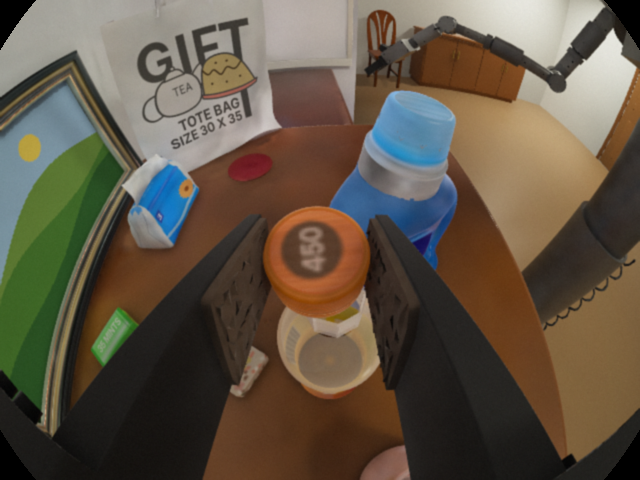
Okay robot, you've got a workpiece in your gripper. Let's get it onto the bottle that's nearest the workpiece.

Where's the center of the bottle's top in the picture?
(334, 295)
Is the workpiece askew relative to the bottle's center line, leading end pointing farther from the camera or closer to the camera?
Farther
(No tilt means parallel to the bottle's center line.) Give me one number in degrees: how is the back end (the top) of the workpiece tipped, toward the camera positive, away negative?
+9°
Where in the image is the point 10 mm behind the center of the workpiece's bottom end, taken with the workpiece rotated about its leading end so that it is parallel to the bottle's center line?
(317, 256)
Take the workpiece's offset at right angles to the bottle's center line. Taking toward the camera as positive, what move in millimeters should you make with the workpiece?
1.2 mm
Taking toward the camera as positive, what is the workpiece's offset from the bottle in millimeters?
-1.2 mm
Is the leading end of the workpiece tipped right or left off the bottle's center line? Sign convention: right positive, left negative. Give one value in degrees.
0
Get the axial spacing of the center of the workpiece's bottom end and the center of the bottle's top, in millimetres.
16.3
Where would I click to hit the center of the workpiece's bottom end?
(318, 272)
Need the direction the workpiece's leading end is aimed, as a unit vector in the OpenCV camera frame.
[0.03, 0.48, 0.88]
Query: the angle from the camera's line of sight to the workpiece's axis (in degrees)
21
